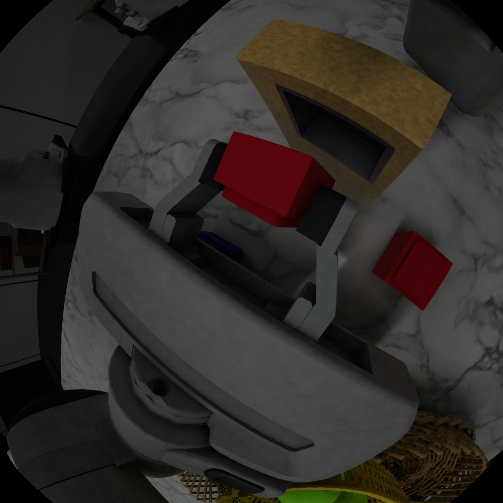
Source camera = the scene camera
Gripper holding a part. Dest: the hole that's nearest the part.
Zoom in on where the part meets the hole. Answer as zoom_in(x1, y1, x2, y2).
zoom_in(160, 10, 430, 280)
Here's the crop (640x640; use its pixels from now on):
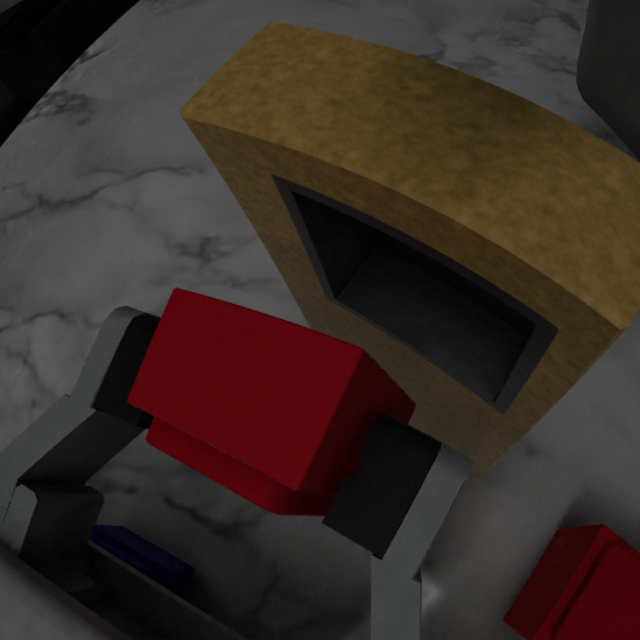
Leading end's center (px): (306, 345)
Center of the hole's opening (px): (411, 305)
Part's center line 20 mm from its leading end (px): (255, 457)
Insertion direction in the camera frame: [0.57, -0.78, -0.26]
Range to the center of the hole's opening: 8.0 cm
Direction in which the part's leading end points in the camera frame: [0.39, -0.86, -0.34]

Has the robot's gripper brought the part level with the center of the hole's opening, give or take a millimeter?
No
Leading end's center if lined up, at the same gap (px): (362, 373)
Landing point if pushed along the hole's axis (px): (352, 283)

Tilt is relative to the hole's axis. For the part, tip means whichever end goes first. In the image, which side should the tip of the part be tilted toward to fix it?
Right

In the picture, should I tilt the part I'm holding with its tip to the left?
No

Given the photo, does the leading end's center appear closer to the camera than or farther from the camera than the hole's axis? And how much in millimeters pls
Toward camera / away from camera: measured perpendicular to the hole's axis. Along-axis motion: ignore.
Farther, 8 mm

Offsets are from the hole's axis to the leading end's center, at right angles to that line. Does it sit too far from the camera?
Yes.

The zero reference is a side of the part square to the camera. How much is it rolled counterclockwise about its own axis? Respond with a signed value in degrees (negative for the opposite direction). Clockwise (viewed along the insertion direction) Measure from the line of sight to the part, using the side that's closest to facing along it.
+29

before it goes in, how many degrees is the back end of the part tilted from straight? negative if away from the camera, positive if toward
-4°

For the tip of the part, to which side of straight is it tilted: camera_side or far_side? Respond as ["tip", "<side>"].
["tip", "camera_side"]

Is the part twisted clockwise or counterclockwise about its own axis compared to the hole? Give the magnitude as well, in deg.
Counterclockwise, 9°

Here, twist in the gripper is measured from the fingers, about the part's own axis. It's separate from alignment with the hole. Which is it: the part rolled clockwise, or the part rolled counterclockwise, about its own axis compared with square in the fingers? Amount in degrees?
Counterclockwise, 11°
